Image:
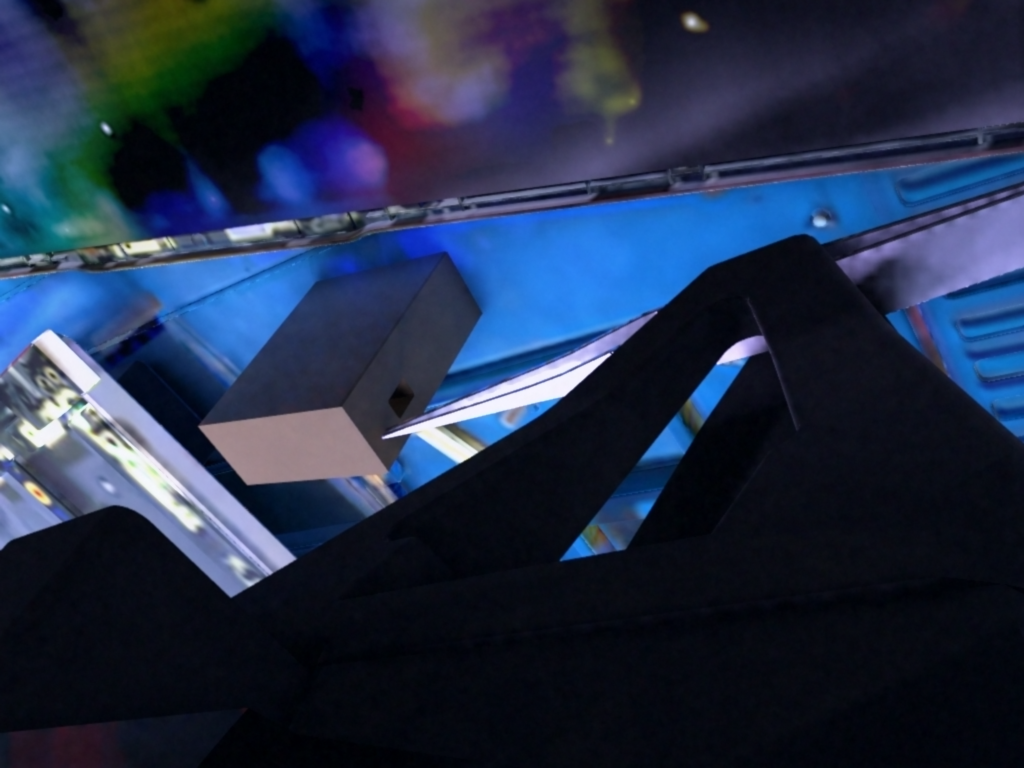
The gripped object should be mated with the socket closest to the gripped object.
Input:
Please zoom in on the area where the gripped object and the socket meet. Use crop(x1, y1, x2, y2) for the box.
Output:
crop(260, 280, 510, 530)
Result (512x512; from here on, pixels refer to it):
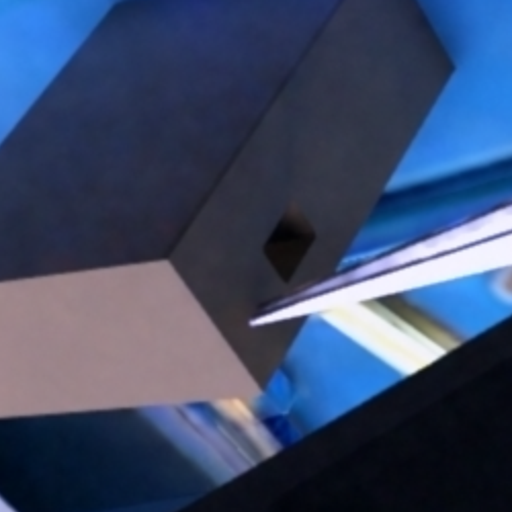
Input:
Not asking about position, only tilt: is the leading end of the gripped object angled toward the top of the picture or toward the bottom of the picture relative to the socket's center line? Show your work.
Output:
Leading end at (256, 314)
20 mm back along its center line: (442, 253)
If it were straight, that would be at (457, 292)
The difference has a component of 40.8 px toward the top of the picture
At about 13.21 px/mm, that's 40.8 / 13.21 = 3.1 mm
Its rear end leans asin(3.1 / 20) = 9° that way, so its leading end points toward the bottom of the picture
Final answer: down
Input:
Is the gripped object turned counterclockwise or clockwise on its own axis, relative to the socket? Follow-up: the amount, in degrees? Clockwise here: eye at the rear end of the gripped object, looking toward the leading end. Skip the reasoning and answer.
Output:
2° clockwise
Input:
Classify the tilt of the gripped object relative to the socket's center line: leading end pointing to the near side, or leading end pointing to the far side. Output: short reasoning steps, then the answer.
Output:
If it were straight, the gripped object would be seen about 49° from end-on
It's seen about 47° from end-on
Its rear end leans 49 - 47 = 2° to the near side, so its leading end points to the far side
Final answer: far side
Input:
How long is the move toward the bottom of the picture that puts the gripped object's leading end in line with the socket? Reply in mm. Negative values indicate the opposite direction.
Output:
-5.6
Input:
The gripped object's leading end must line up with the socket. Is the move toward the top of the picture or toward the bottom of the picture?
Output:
up
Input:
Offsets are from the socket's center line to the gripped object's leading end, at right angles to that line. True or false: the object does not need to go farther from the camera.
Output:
False
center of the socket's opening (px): (289, 242)
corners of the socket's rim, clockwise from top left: (293, 198), (317, 234), (286, 286), (261, 249)
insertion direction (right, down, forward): [-0.83, 0.11, 0.54]
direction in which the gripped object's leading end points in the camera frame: [-0.78, 0.26, 0.57]
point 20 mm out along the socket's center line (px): (486, 215)
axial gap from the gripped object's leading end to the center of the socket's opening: 0.4 mm
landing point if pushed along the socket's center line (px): (252, 314)
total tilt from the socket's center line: 9°
